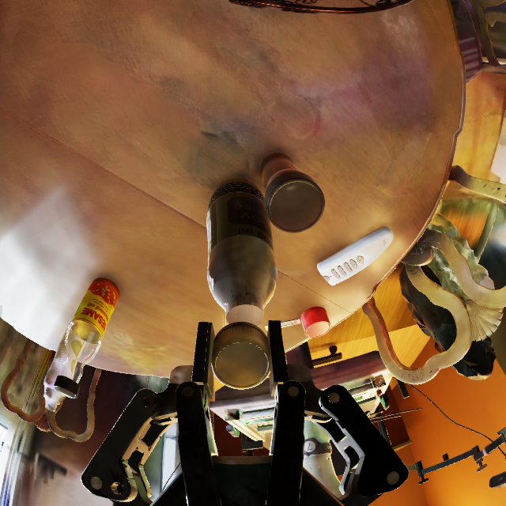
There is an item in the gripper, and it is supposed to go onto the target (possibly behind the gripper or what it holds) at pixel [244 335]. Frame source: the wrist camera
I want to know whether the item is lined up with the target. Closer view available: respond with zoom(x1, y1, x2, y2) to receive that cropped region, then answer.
zoom(170, 300, 280, 410)
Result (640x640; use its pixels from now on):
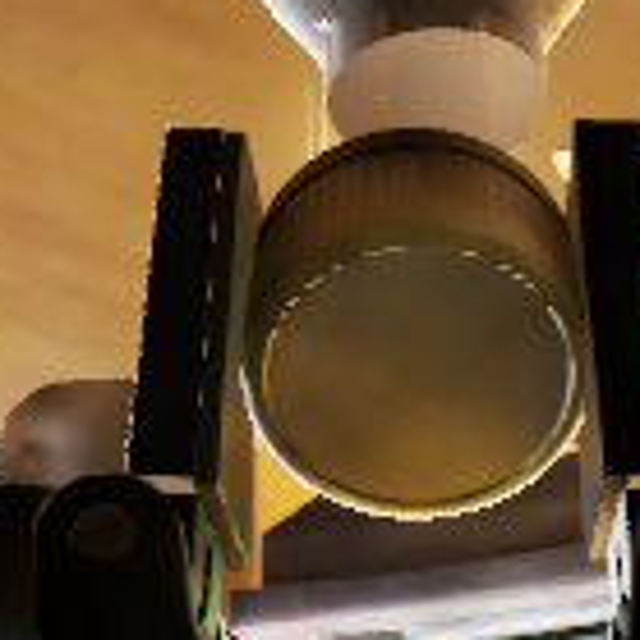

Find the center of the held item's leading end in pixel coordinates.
[413, 277]

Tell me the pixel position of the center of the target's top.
[434, 205]

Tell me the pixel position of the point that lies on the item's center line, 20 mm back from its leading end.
[417, 379]

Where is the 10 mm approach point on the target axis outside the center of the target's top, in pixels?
[439, 283]

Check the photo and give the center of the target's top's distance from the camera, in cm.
15.7 cm

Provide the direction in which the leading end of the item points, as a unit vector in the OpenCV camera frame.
[-0.06, -0.11, 0.99]

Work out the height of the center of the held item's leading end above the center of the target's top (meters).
0.0091 m

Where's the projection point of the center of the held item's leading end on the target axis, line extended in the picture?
[439, 276]

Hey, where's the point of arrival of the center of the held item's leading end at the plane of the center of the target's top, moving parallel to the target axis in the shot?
[409, 207]

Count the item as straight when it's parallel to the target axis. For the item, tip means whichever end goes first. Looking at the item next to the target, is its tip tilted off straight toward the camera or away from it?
Its tip is tilted off away from the camera.

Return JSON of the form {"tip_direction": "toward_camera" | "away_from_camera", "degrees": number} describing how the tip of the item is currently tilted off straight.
{"tip_direction": "away_from_camera", "degrees": 29}

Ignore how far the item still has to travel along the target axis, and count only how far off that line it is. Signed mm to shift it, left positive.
-2.6 mm
